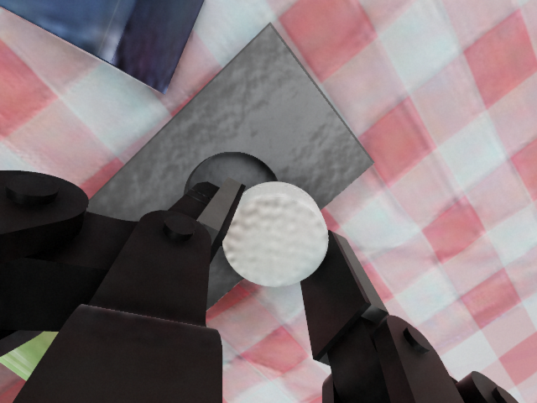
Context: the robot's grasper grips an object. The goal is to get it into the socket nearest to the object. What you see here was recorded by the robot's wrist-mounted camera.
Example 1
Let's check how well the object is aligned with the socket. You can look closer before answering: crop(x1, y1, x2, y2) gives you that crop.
crop(120, 90, 430, 400)
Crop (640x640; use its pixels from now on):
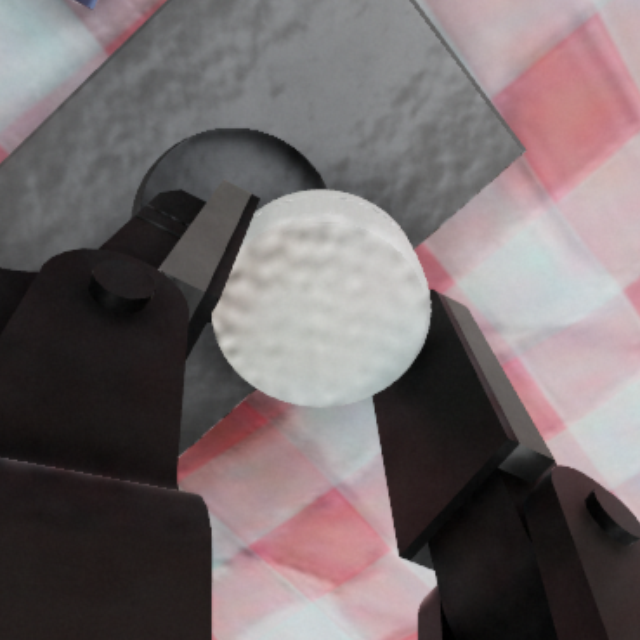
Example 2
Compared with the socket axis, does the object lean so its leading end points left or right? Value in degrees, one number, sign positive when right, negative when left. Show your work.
Leading end at (319, 282)
10 mm back along its center line: (320, 310)
If it were straight, that would be at (328, 303)
The difference has a component of 8.3 px left
At about 6.07 px/mm, that's 8.3 / 6.07 = 1.4 mm
Its back end leans asin(1.4 / 10) = 8° that way, so its leading end points right
=> 8
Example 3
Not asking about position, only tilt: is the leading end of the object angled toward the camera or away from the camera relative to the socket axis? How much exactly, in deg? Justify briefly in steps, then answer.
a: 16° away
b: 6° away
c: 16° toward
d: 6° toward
Leading end at (319, 282)
10 mm back along its center line: (320, 310)
If it were straight, that would be at (328, 303)
The difference has a component of 5.9 px away from the camera
At about 5.68 px/mm, that's 5.9 / 5.68 = 1.0 mm
Its back end leans asin(1.0 / 10) = 6° that way, so its leading end points toward the camera
=> d
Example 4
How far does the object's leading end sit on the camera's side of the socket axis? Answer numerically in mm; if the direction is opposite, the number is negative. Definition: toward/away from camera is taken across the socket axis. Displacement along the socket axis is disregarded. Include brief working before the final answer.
Leading end at (319, 282), socket at (235, 231)
Gap along the axis ≈ 10.3 mm
Pushed straight in, it lands at (312, 266)
Its miss has a component of 47.9 px away from the camera
Scale that way ≈ 4.8 px/mm
Offset = 47.9 / 4.8 = 10.0 mm
=> -10.0
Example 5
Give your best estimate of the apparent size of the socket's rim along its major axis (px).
205 px
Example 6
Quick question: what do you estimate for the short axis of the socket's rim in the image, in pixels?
196 px
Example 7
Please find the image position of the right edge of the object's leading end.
(416, 271)
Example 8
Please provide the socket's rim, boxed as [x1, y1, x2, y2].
[131, 127, 335, 325]
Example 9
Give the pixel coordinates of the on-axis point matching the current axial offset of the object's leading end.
(233, 244)
